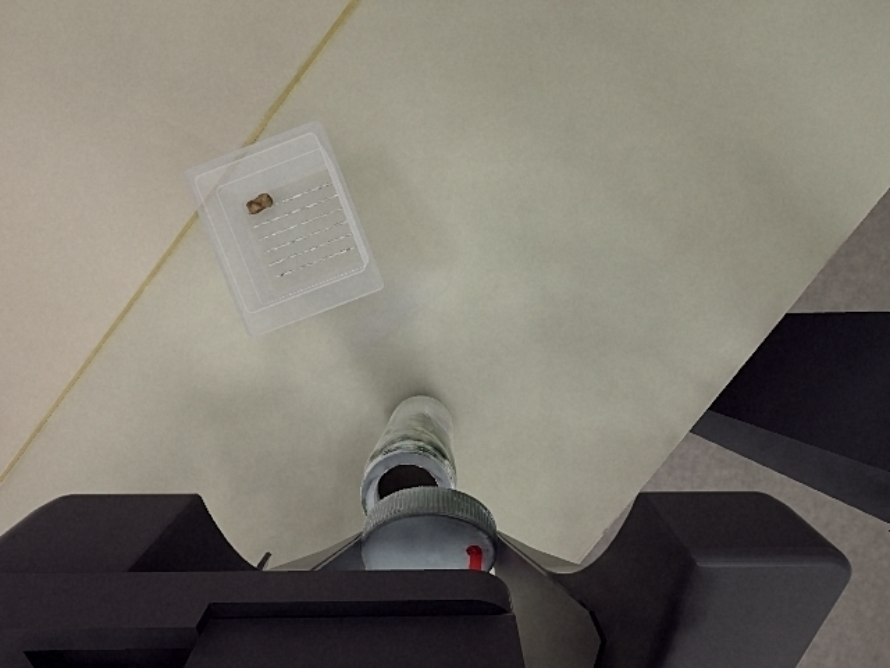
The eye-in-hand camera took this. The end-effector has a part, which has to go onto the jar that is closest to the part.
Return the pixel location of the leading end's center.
(430, 529)
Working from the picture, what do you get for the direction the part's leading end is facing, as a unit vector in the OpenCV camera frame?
[0.00, -0.46, 0.89]
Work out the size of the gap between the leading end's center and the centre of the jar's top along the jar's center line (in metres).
0.0281
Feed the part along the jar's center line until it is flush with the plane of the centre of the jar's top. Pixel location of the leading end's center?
(432, 494)
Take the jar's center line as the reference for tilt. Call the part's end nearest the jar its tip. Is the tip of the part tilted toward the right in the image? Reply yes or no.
no
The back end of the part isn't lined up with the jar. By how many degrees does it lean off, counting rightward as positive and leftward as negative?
+3°
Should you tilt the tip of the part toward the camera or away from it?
away
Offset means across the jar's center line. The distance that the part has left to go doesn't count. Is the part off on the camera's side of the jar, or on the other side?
the camera's side
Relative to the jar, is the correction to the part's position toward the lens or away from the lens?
Away from the lens
